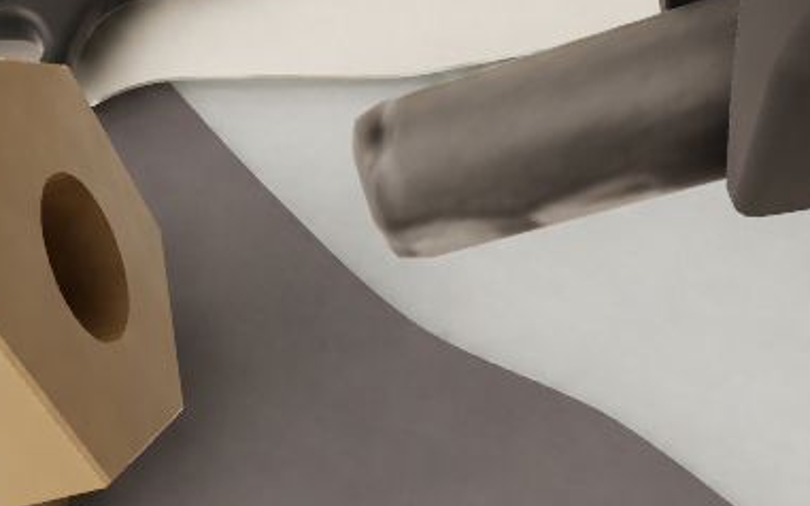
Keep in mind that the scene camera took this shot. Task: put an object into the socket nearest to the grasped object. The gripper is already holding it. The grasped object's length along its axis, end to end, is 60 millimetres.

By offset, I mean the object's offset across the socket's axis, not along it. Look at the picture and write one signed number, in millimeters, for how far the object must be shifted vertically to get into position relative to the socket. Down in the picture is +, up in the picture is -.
-2 mm

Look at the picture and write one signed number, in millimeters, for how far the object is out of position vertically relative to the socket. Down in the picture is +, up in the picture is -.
+2 mm

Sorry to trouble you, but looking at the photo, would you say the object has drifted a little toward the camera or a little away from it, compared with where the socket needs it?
away

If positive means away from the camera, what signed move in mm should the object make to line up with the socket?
-2 mm

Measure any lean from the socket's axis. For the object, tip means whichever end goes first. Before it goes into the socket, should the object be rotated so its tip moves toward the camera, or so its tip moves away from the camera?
It should be rotated so its tip moves away from the camera.

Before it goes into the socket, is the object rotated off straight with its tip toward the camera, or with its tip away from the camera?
It's rotated with its tip toward the camera.
